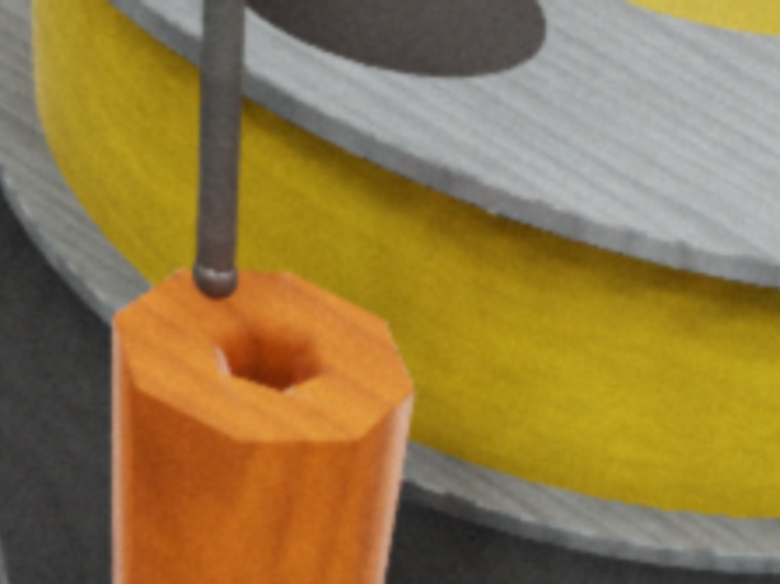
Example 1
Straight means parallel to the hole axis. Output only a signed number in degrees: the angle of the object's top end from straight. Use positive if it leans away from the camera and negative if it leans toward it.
8

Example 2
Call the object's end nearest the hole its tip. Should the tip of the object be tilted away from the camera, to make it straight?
Yes

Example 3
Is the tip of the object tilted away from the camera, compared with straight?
No

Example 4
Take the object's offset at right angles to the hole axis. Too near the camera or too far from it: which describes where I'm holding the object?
Too far from it.

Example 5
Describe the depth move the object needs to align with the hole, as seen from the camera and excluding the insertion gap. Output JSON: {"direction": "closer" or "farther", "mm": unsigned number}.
{"direction": "closer", "mm": 4.1}

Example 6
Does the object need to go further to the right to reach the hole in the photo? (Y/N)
Y

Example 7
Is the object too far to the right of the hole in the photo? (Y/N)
N
